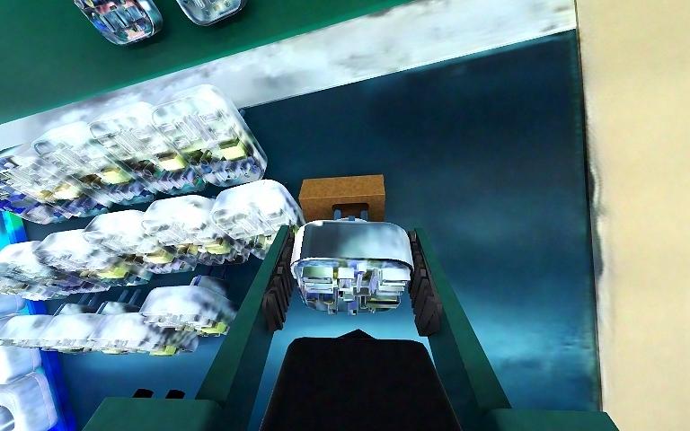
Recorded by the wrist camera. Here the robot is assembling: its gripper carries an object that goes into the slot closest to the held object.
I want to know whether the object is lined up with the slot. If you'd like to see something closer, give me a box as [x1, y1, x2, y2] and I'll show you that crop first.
[270, 150, 430, 310]
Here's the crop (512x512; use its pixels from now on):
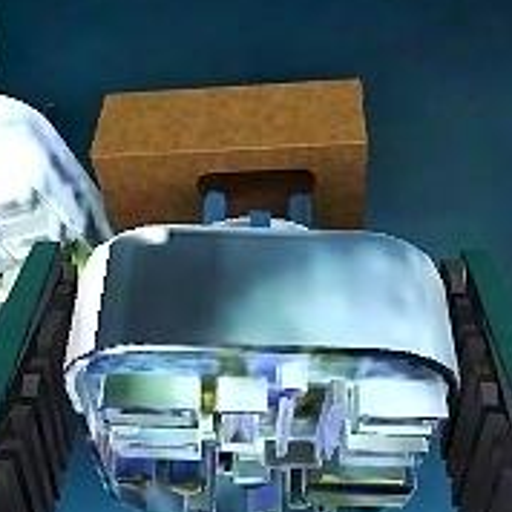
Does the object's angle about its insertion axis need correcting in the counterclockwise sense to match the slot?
Yes.
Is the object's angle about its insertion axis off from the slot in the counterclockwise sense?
No.
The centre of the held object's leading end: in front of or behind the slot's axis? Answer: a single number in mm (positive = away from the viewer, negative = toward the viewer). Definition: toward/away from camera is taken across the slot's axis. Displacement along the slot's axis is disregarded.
2.2
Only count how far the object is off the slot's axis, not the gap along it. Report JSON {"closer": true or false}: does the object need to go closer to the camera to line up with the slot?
{"closer": true}
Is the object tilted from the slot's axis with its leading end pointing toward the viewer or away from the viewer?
Toward
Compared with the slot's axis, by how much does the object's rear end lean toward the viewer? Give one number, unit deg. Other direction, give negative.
-7
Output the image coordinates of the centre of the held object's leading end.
(257, 194)
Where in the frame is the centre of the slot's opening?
(256, 184)
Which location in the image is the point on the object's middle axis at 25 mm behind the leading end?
(256, 290)
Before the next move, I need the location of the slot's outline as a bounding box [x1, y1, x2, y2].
[196, 168, 317, 200]
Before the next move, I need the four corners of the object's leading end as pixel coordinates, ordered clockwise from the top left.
(207, 187), (308, 190), (306, 202), (207, 199)
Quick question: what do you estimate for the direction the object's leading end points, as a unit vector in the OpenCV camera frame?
[0.02, -0.79, 0.61]
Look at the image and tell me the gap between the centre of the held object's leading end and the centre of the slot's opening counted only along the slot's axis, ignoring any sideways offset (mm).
1.1 mm
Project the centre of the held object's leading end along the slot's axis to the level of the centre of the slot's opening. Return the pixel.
(257, 191)
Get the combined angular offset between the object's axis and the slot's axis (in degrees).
7°
